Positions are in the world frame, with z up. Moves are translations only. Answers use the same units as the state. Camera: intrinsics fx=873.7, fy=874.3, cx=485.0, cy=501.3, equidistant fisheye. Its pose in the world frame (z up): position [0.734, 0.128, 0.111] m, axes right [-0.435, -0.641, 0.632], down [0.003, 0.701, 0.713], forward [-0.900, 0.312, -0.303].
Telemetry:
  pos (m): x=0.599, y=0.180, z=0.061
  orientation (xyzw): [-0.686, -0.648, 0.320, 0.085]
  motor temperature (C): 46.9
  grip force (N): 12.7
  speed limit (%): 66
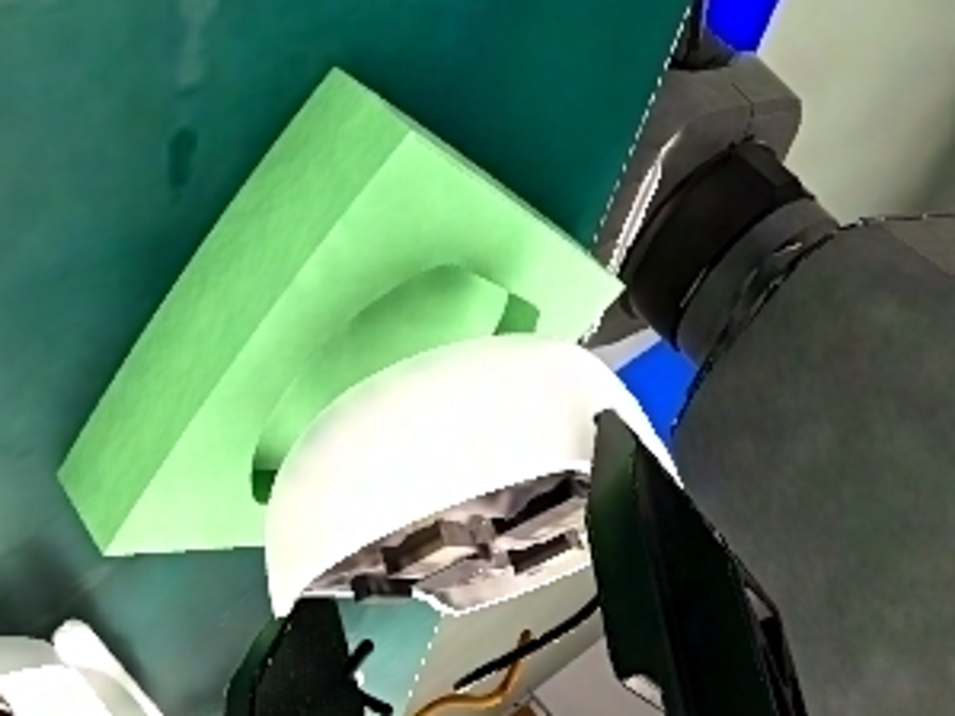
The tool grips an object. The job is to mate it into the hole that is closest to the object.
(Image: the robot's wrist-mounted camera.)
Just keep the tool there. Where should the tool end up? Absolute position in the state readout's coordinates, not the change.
x=0.599, y=0.180, z=0.061
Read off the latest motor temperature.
46.9 C
